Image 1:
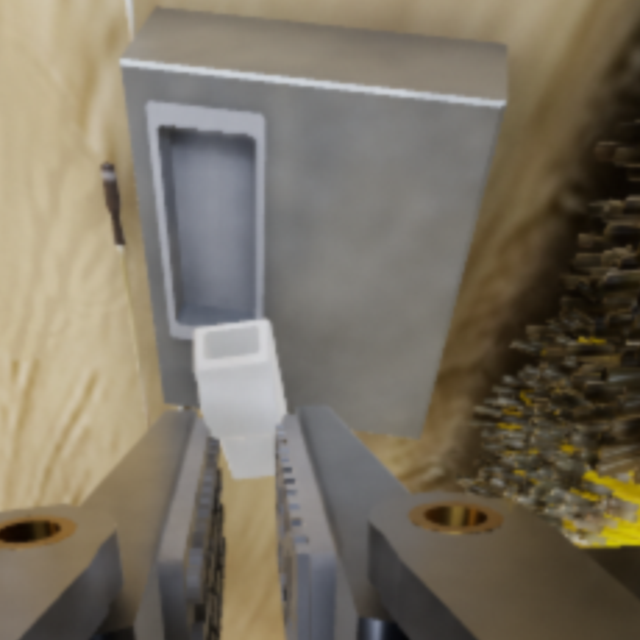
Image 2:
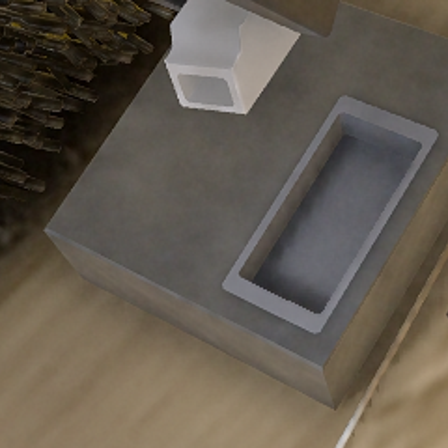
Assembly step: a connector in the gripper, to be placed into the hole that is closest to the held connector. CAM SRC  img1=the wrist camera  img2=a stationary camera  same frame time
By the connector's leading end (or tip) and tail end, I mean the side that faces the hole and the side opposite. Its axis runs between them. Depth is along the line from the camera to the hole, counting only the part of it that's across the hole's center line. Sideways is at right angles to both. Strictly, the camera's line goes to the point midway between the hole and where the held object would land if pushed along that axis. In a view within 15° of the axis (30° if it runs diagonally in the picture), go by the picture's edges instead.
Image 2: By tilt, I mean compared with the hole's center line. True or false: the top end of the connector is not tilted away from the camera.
False
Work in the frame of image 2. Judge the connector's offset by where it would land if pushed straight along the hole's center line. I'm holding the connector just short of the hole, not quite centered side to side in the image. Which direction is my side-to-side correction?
Rightward.
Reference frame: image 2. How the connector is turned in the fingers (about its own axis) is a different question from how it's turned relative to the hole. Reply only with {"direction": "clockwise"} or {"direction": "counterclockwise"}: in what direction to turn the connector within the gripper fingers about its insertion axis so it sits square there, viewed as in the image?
{"direction": "clockwise"}
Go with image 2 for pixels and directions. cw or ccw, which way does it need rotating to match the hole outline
cw
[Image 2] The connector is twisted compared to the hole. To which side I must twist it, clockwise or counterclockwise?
Clockwise
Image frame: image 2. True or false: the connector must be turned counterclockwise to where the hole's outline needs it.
False
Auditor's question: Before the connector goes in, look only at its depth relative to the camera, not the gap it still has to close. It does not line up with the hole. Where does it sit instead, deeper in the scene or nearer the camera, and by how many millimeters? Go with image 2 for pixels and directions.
Deeper in the scene, 11.8 mm
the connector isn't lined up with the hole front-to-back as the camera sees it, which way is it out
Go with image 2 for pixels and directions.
back, away from the camera
